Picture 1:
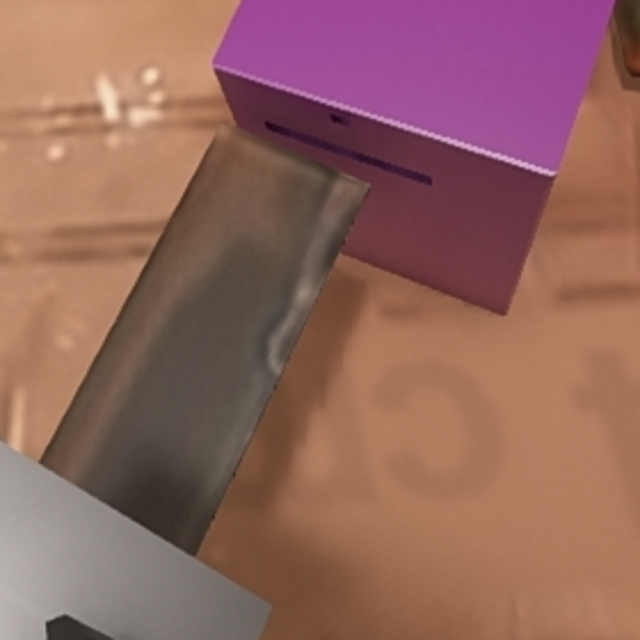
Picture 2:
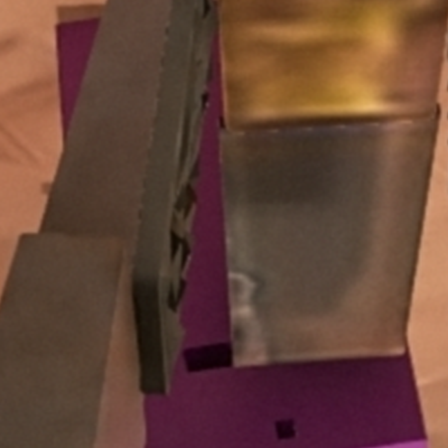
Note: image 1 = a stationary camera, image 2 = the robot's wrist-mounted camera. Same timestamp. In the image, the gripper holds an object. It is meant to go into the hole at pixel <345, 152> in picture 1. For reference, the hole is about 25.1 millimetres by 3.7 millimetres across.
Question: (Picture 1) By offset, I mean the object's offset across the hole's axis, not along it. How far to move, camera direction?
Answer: 2.6 mm away from the camera.
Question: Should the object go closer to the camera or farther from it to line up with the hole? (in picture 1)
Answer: Farther
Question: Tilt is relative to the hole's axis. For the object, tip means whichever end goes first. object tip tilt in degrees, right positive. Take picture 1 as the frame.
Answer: 3
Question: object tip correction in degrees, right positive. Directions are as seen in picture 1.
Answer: -3
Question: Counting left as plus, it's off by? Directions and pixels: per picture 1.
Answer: 6.6 mm
